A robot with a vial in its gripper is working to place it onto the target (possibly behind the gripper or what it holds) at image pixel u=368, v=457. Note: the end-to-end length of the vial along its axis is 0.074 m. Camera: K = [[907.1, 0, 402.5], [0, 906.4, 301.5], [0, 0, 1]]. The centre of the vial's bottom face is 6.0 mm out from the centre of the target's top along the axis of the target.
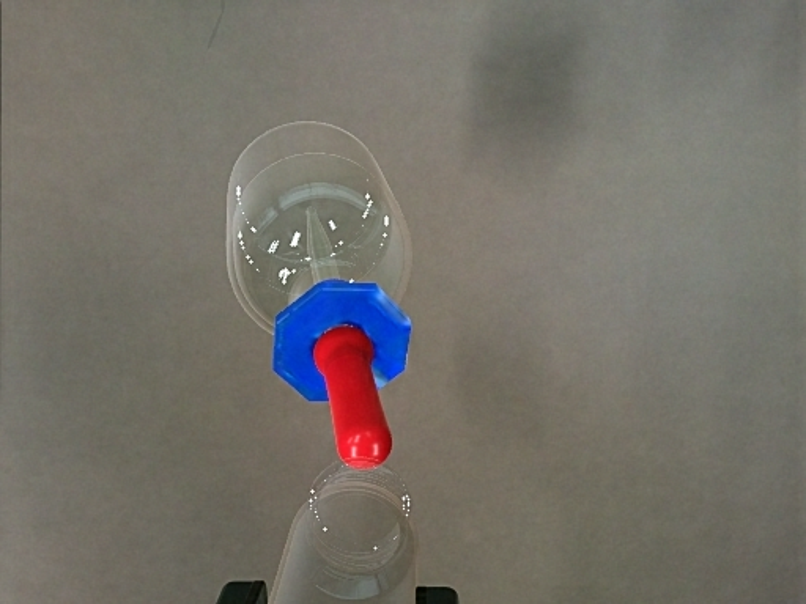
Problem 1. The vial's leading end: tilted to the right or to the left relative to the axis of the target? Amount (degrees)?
8 degrees right

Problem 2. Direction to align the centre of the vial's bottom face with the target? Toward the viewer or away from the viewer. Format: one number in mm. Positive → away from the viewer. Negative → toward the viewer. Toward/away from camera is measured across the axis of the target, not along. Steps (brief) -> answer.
Leading end at (360, 504), target at (368, 457)
Gap along the axis ≈ 6.0 mm
Pushed straight on, it lands at (356, 486)
Its miss has a component of 24.9 px away from the viewer
Scale that way ≈ 3.31 px/mm
Offset = 24.9 / 3.31 = 7.5 mm
=> -7.5

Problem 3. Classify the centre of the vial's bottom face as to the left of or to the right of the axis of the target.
Left

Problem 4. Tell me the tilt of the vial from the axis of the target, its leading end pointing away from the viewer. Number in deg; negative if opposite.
21
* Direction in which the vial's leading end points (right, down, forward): [0.02, -0.21, 0.98]
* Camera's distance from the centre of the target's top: 20.7 cm
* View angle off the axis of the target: 42 degrees
